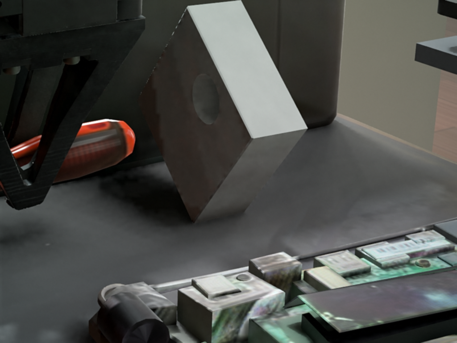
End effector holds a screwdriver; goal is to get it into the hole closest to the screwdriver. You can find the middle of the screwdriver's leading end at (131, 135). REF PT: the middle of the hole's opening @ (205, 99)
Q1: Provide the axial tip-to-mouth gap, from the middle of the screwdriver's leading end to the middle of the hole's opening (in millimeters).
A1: 33.4
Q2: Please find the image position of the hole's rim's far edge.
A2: (193, 101)
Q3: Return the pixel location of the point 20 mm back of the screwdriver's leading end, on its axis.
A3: (84, 148)
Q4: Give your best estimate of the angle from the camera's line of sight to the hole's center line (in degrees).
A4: 59
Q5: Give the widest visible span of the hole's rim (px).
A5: 51
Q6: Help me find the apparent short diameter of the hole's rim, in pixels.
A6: 26
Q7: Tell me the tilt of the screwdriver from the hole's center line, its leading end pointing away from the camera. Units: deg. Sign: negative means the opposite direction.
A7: -3
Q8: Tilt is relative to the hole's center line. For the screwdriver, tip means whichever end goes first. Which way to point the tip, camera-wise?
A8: Away from the camera.
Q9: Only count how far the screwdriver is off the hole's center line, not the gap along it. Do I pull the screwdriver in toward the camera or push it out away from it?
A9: Pull it in toward the camera, 3.1 mm.
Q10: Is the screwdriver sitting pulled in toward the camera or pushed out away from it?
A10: Pushed out away from the camera, 3.1 mm.
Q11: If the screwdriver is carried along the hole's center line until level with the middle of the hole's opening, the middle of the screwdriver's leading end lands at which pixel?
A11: (205, 123)
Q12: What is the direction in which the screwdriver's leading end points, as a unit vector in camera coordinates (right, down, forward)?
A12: [0.85, -0.25, 0.46]
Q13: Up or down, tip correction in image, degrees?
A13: Down 5°
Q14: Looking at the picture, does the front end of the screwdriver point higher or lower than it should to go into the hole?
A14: higher
